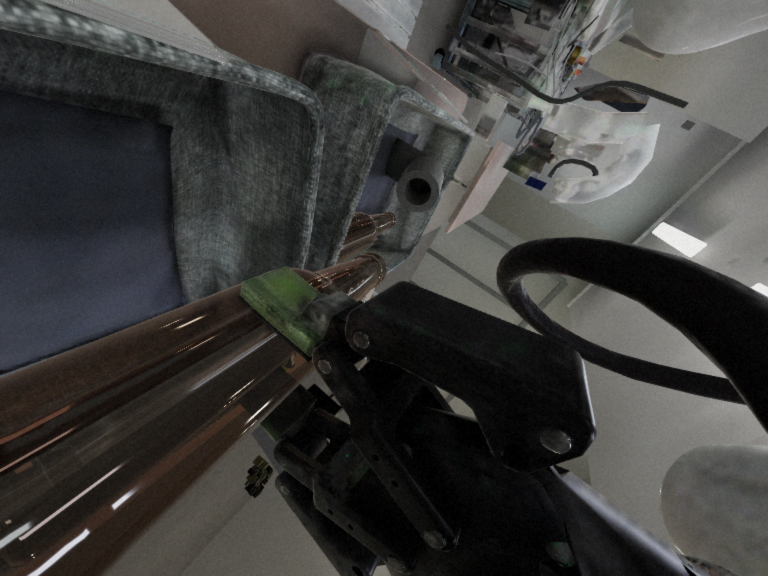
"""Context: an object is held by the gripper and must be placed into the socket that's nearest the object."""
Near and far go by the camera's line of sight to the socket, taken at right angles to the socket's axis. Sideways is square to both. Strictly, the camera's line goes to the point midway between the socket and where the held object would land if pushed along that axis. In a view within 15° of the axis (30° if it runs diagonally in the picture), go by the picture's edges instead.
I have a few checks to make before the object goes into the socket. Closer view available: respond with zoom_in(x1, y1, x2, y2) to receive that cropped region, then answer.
zoom_in(280, 140, 530, 390)
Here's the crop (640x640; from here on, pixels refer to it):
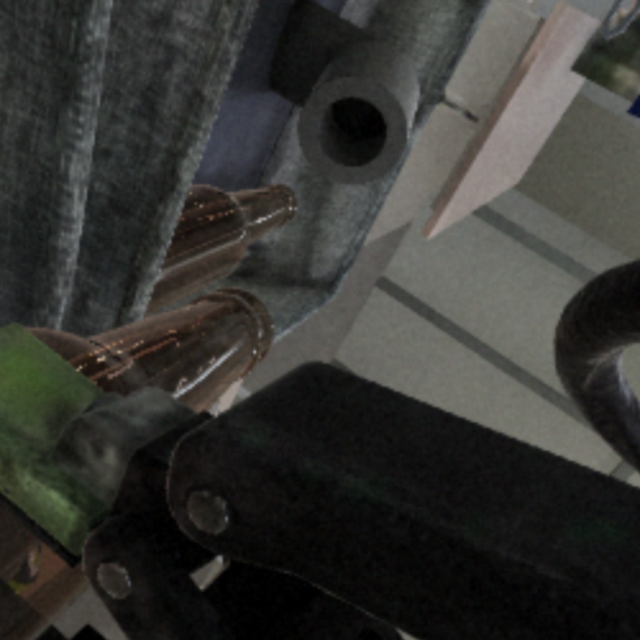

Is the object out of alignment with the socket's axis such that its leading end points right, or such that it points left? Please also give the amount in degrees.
right, 15°

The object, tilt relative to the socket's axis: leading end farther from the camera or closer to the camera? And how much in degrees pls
farther, 12°

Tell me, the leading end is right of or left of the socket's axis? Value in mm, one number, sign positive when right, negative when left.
-8.6

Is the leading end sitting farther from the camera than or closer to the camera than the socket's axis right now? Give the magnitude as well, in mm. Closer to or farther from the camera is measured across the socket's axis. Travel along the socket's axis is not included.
farther, 6.1 mm

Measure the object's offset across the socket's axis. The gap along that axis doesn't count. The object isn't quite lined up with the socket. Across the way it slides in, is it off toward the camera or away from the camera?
away

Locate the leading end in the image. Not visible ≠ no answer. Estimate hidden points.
(238, 325)

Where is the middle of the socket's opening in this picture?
(351, 133)

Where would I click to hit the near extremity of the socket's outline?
(366, 100)

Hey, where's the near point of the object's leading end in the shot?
(255, 292)

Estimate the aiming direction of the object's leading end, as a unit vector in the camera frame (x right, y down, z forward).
[0.40, -0.35, 0.85]

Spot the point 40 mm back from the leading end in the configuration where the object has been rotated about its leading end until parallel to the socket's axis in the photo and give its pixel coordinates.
(196, 411)

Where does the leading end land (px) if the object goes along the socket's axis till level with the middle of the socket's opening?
(329, 136)
